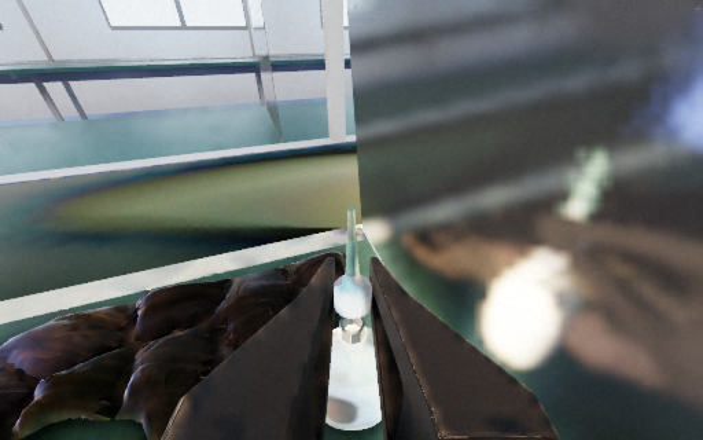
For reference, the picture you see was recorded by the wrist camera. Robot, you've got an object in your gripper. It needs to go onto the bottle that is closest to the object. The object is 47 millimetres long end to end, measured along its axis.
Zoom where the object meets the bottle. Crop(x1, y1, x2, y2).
crop(290, 240, 440, 390)
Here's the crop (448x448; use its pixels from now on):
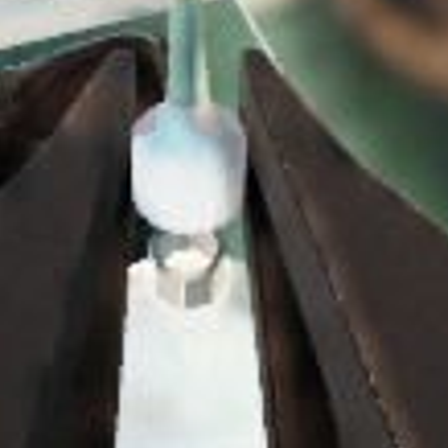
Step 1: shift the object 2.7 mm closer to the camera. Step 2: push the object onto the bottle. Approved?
No. That move goes the wrong way. Shift the object 2.7 mm farther from the camera. Then guide it straight on.
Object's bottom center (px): [188, 186]
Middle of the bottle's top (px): [187, 245]
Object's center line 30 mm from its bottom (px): [186, 24]
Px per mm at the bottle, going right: 6.4
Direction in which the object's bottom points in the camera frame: [0.01, 0.83, 0.56]
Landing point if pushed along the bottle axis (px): [189, 261]
